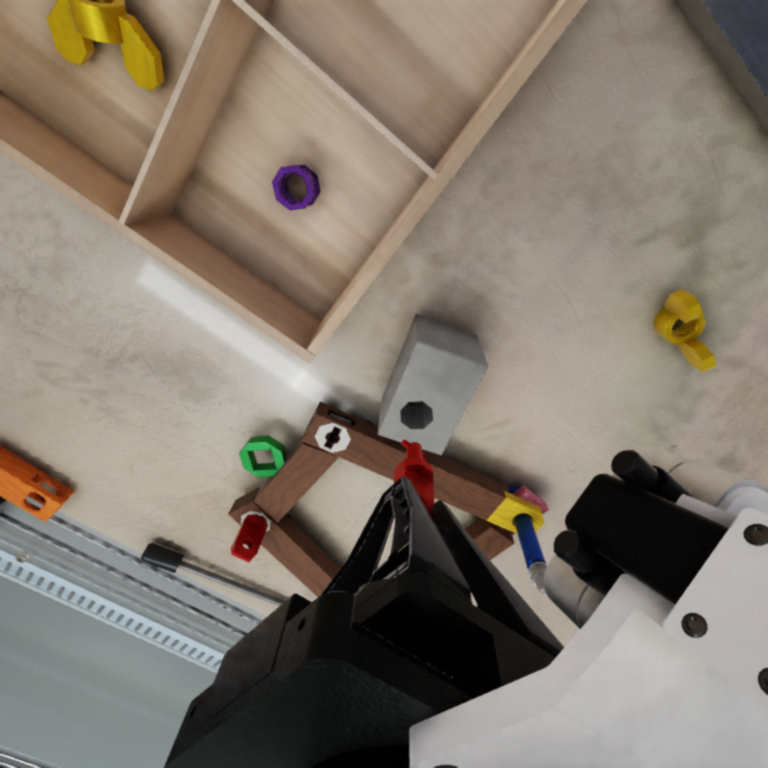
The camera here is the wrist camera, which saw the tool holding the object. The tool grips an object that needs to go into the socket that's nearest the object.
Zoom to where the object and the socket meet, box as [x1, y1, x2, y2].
[330, 350, 490, 510]
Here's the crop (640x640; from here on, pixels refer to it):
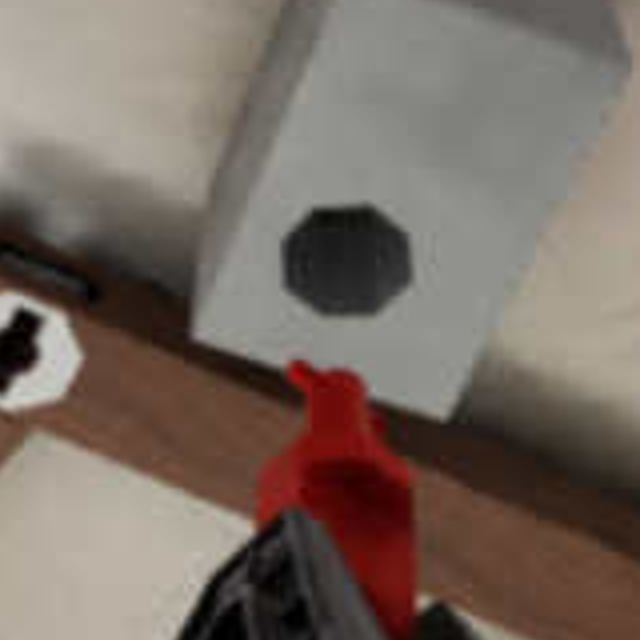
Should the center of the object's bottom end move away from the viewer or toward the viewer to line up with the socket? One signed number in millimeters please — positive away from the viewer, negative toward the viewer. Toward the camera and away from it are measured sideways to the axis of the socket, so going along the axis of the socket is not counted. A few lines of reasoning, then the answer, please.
Leading end at (337, 387), socket at (346, 262)
Gap along the axis ≈ 33.3 mm
Pushed straight in, it lands at (335, 252)
Its miss has a component of 10.0 px toward the viewer
Scale that way ≈ 5.75 px/mm
Offset = 10.0 / 5.75 = 1.7 mm
Answer: 1.7
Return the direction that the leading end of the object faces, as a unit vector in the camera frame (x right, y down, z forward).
[0.07, -0.46, 0.88]
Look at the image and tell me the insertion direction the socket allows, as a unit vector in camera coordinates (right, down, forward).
[0.05, -0.47, 0.88]
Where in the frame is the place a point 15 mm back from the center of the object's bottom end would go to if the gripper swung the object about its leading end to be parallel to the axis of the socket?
(338, 459)
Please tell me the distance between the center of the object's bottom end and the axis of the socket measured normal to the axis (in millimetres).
2.3
